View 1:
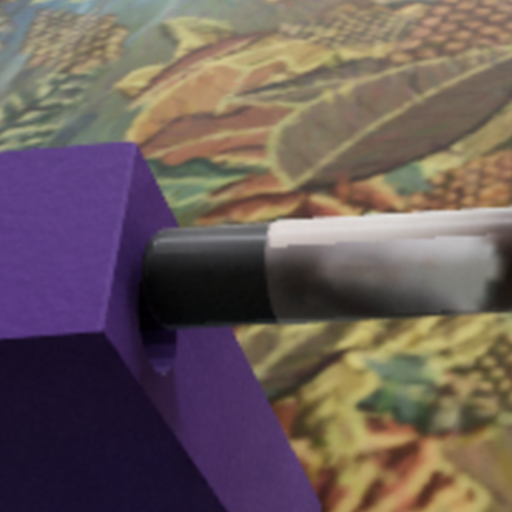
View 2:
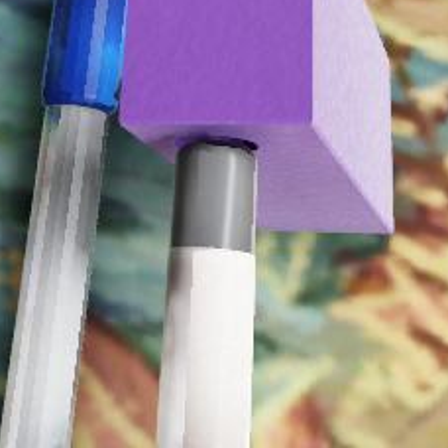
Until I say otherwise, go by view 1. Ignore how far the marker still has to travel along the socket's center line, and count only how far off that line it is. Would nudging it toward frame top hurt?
Yes

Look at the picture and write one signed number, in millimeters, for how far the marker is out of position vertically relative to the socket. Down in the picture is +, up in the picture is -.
-4.8 mm

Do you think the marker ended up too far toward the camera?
Yes
